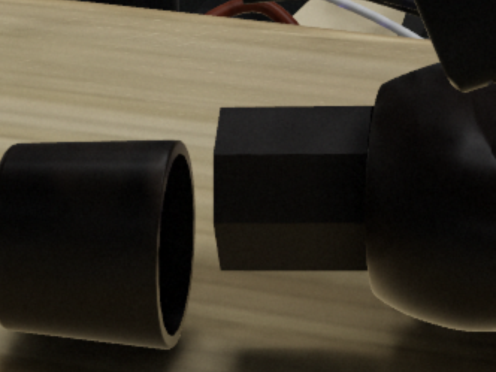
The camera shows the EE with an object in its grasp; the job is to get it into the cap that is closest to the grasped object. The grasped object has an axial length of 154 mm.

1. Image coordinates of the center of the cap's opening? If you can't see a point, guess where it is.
(176, 245)

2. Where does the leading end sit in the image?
(225, 189)

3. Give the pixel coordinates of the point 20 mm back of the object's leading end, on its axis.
(359, 188)

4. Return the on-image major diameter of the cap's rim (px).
182

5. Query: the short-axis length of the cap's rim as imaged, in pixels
34

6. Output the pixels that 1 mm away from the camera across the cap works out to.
1.2

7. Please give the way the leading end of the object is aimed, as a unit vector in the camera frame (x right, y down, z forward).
[-0.98, 0.00, 0.21]

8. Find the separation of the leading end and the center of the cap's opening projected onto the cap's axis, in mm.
7.0

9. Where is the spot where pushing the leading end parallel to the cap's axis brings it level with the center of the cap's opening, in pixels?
(179, 187)

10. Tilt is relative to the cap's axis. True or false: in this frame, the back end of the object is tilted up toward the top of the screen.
True

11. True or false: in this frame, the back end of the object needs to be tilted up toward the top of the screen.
False

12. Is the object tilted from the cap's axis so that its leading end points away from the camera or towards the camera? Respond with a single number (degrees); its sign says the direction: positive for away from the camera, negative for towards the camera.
-1

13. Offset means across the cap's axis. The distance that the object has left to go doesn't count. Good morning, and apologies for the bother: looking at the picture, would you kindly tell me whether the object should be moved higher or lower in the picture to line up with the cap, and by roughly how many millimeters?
Lower, by 8.7 mm
